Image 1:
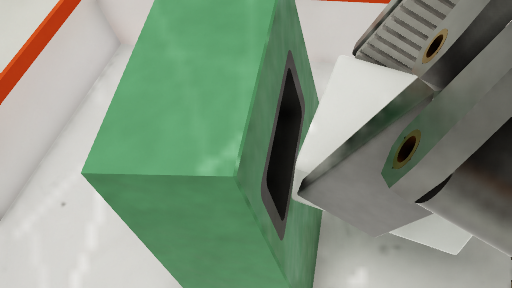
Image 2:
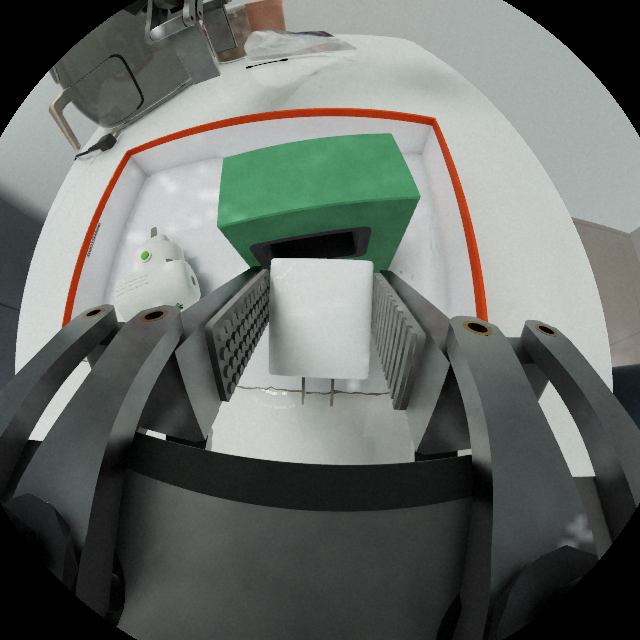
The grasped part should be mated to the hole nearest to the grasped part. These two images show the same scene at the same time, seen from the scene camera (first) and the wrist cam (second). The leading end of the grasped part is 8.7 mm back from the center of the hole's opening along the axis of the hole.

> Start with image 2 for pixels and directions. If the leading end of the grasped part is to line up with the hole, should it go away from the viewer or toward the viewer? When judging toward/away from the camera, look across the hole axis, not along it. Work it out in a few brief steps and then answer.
Image 2: leading end at (322, 262), hole at (312, 249)
Image 1: leading end at (315, 125), hole at (286, 142)
Let g be the gap along the axis, d the offset away from image 2's camera, and s the offset to the right in image 2
s ≈ 3.7 mm
In image 2 it looks 6.1 mm out along the axis: 0.88 g + 0.47 d - 0.01 s = 6.1
In image 1 it looks -5.0 mm across the axis (down is positive): 0.6 d - 0.8 s = -5.0
Solving: g = 8.8 mm, d = -3.4 mm
Final answer: Away
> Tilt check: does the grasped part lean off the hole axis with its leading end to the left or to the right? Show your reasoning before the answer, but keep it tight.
Leading end at (322, 262)
50 mm back along its center line: (318, 377)
If it were straight, that would be at (340, 381)
The difference has a component of 21.9 px to the left
At about 2.41 px/mm, that's 21.9 / 2.41 = 9.1 mm
Its rear end leans asin(9.1 / 50) = 10° that way, so its leading end points to the right
Final answer: Right
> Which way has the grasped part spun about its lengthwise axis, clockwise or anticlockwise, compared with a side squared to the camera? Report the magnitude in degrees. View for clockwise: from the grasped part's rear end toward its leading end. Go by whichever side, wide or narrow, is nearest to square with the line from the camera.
3 degrees anticlockwise
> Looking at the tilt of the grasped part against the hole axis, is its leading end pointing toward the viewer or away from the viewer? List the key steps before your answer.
If it were straight, the grasped part would be seen about 65° from end-on
It's seen about 80° from end-on
Its rear end leans 80 - 65 = 15° away from the viewer, so its leading end points toward the viewer
Final answer: Toward
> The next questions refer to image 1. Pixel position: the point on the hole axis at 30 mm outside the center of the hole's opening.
(390, 142)
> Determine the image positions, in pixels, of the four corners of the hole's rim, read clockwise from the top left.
(288, 63), (302, 112), (283, 224), (265, 182)
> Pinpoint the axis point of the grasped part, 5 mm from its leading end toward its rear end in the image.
(331, 130)
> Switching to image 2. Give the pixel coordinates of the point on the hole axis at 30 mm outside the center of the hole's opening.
(321, 313)
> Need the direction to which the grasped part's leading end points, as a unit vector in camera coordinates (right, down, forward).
[0.04, -1.00, -0.06]
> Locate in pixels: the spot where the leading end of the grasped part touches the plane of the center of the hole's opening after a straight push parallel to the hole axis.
(320, 245)
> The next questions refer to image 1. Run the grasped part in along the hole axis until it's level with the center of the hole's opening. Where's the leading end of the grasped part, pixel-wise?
(285, 125)
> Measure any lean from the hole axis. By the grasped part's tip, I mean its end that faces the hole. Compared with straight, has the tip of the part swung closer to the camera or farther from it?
closer
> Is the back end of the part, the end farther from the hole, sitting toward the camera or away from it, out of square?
Away from it
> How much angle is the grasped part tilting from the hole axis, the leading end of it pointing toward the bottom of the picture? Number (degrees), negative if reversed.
-18
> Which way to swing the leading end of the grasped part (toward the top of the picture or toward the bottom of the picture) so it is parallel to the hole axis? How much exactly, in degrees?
18 degrees down
